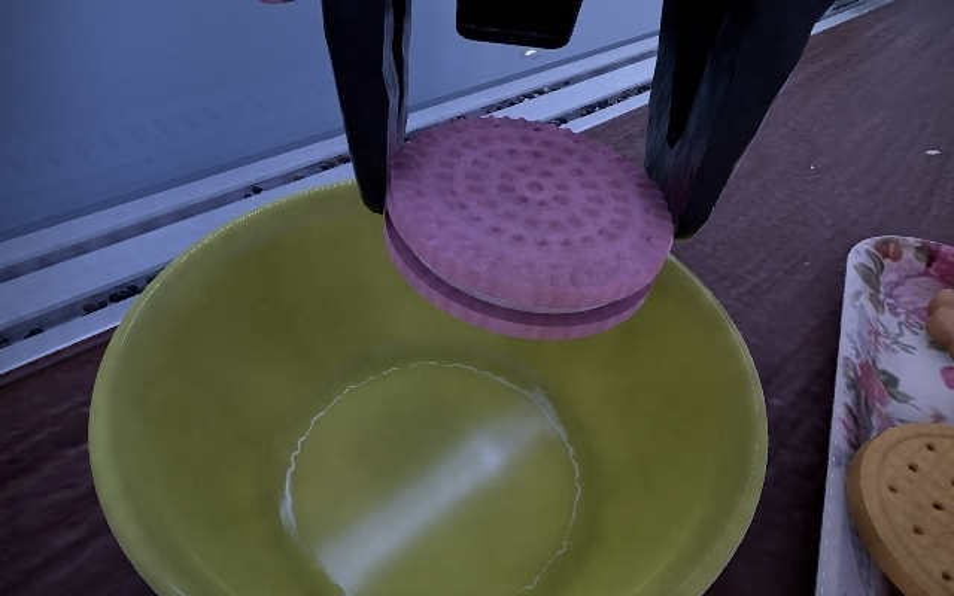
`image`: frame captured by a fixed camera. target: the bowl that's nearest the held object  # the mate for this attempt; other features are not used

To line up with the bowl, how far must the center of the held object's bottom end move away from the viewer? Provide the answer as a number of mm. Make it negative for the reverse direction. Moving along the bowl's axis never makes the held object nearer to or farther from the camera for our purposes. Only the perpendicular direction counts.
-7
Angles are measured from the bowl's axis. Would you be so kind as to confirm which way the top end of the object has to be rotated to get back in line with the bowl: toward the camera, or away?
Away
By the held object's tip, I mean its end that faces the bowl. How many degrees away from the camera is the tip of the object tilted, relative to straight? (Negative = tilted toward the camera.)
3°
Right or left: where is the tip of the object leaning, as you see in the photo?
left
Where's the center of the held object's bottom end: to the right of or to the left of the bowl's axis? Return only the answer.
Right
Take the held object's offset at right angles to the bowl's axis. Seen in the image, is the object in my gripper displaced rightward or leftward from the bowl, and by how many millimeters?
Rightward, 12 mm
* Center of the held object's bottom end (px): (519, 241)
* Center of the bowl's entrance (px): (443, 331)
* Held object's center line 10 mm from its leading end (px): (532, 194)
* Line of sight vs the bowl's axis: 45 deg
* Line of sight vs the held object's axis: 52 deg
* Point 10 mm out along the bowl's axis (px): (445, 290)
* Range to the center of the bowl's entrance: 11.2 cm
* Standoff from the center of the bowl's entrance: 17 mm
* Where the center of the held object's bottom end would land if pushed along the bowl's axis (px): (509, 312)
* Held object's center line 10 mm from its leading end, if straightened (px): (526, 192)
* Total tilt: 6 deg
